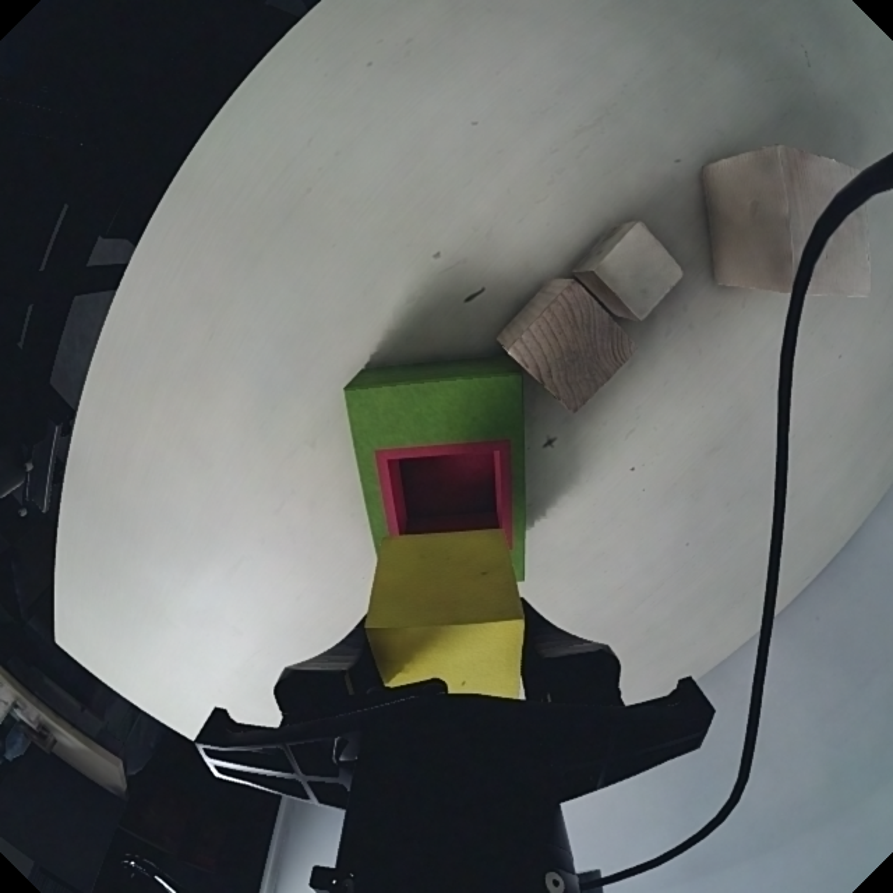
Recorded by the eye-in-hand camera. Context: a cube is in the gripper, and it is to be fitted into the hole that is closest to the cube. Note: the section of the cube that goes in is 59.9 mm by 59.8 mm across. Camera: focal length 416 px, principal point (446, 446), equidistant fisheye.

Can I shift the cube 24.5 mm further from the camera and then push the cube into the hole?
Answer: Not yet. That move goes the wrong way. Move the cube 24.5 mm nearer to the camera. Then guide it straight in.
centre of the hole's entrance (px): (447, 504)
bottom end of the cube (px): (446, 578)
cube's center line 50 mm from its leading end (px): (449, 653)
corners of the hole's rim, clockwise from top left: (386, 459), (499, 450), (502, 543), (402, 550)
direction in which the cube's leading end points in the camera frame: [-0.02, -0.39, 0.92]
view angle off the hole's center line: 31°
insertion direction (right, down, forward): [0.01, -0.39, 0.92]
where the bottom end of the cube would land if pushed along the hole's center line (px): (447, 539)
